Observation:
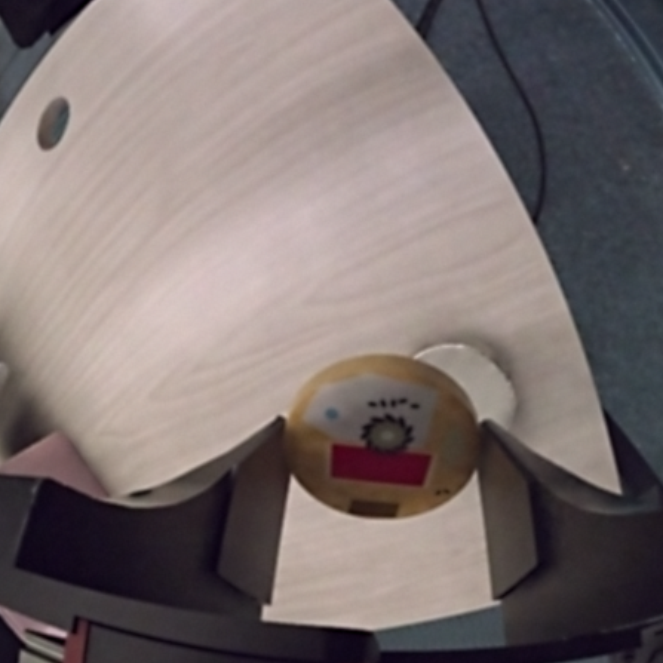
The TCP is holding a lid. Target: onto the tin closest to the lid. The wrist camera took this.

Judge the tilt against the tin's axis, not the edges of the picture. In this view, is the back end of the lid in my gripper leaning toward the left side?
No

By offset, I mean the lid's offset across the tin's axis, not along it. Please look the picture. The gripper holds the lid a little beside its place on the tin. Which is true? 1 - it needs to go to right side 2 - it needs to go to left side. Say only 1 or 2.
1

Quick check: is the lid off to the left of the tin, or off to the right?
It's off to the left.

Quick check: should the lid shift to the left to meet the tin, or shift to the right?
It should shift to the right.

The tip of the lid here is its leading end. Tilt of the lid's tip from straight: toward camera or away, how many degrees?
Toward, 12°

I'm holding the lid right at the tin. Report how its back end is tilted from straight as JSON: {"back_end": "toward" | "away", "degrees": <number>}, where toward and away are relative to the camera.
{"back_end": "away", "degrees": 12}

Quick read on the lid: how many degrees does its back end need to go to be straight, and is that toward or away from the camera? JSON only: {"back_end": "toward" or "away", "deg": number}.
{"back_end": "toward", "deg": 12}

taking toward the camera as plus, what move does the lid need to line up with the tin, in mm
-7.9 mm

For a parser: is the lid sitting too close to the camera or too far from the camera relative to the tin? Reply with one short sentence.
It is too close to the camera.

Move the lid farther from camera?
Yes
